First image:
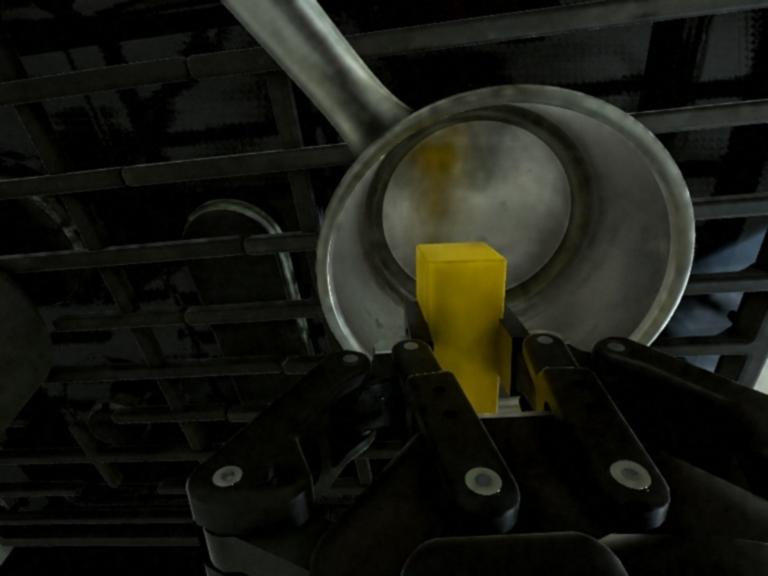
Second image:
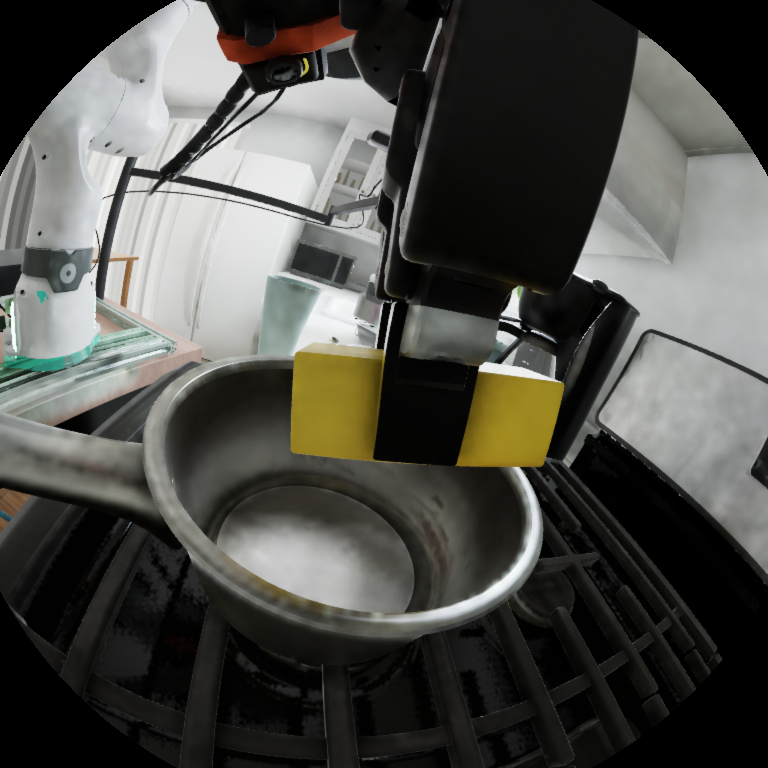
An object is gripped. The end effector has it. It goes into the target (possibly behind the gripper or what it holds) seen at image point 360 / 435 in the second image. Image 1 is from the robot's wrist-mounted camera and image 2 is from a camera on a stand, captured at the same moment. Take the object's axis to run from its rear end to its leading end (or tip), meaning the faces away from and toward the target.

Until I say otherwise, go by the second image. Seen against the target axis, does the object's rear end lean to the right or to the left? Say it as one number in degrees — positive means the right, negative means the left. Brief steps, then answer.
Leading end at (421, 446)
10 mm back along its center line: (426, 416)
If it were straight, that would be at (434, 419)
The difference has a component of 8.1 px to the left
At about 3.24 px/mm, that's 8.1 / 3.24 = 2.5 mm
Its rear end leans asin(2.5 / 10) = 14° that way, so its leading end points to the right
Final answer: -14

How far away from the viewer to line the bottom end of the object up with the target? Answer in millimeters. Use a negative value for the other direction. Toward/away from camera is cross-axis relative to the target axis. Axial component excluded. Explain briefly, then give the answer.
The second image: leading end at (421, 446), target at (360, 435)
The first image: leading end at (448, 332), target at (495, 283)
Let g be the gap along the axis, d the offset away from the second image's camera, and s the offset to the right in the second image
s ≈ 20.8 mm
In the second image it looks 3.4 mm out along the axis: 0.88 g + 0.48 d - 0.05 s = 3.4
In the first image it looks -24.3 mm across the axis (right is positive): 0.82 d - 0.57 s = -24.3
Solving: g = 13.3 mm, d = -15.2 mm
Final answer: 15.2

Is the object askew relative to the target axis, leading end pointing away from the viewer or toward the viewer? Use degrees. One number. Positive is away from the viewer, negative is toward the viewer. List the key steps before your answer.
If it were straight, the object would be seen about 64° from end-on
It's seen about 67° from end-on
Its rear end leans 67 - 64 = 3° away from the viewer, so its leading end points toward the viewer
Final answer: -3

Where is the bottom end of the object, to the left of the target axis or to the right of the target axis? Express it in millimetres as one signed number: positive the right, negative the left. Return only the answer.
20.8
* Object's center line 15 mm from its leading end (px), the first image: (456, 348)
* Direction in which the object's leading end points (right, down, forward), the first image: [-0.06, -0.31, 0.95]
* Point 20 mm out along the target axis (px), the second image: (378, 389)
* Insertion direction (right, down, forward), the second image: [-0.35, 0.89, 0.31]
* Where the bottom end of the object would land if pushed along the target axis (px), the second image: (405, 477)
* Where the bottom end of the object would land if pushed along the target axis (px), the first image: (446, 314)

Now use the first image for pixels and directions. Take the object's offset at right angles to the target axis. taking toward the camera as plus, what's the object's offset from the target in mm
-11.2 mm

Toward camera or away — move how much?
11.2 mm toward the camera.

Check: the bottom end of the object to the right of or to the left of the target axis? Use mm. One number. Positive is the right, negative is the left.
-23.1
